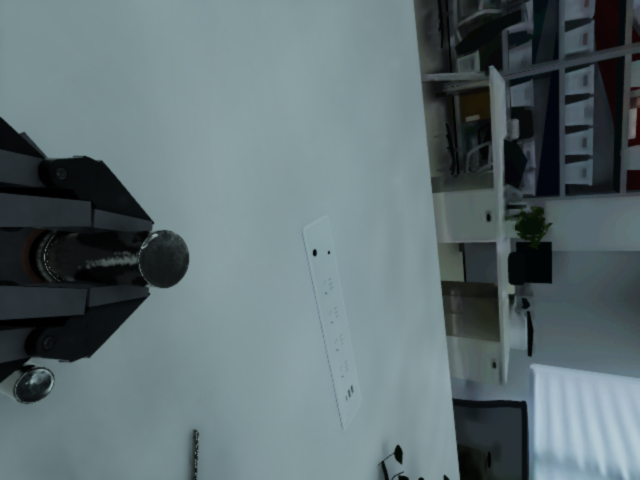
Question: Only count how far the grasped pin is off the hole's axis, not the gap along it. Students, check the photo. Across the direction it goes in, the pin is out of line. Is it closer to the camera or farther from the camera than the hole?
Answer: Closer
